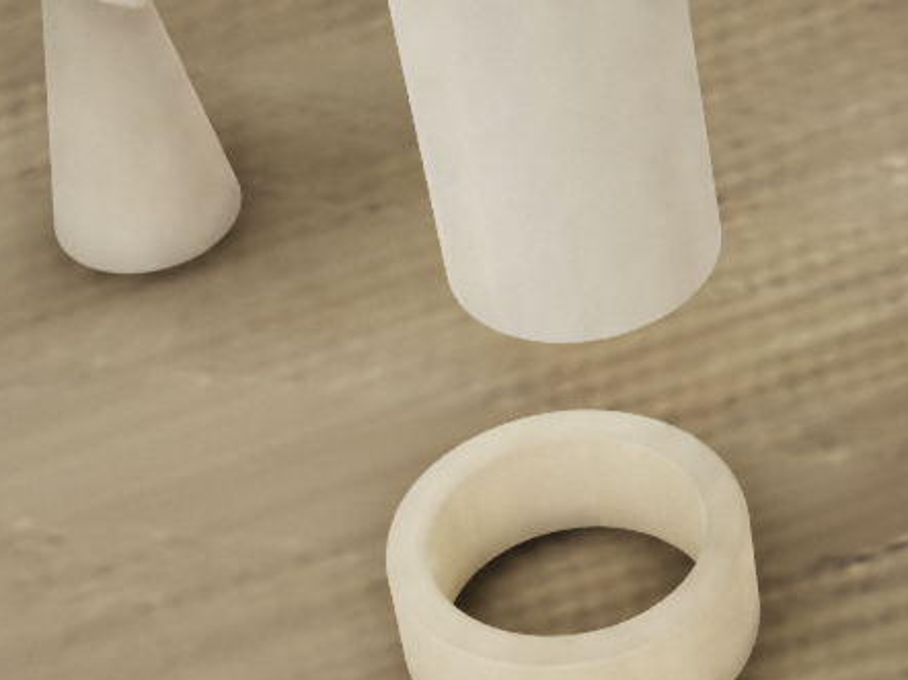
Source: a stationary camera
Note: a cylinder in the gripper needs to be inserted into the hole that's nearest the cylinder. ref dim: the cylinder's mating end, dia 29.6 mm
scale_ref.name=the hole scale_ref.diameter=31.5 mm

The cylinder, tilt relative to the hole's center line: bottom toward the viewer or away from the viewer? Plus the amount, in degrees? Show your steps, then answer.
If it were straight, the cylinder would be seen about 50° from end-on
It's seen about 51° from end-on
Its tail end leans 51 - 50 = 1° away from the viewer, so its bottom points toward the viewer
Final answer: toward, 1°
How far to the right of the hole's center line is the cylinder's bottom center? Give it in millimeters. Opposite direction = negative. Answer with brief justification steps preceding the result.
Bottom at (583, 251), hole at (565, 529)
Gap along the axis ≈ 39.5 mm
Pushed straight in, it lands at (625, 516)
Its miss has a component of 61.5 px to the right
Scale that way ≈ 8.84 px/mm
Offset = 61.5 / 8.84 = 7.0 mm
Final answer: 7.0
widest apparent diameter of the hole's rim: 287 px
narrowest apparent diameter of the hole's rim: 195 px
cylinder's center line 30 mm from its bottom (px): (543, 25)
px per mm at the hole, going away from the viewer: 6.1
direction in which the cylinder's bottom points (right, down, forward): [0.15, 0.70, 0.69]
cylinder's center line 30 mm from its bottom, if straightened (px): (548, 25)
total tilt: 1°
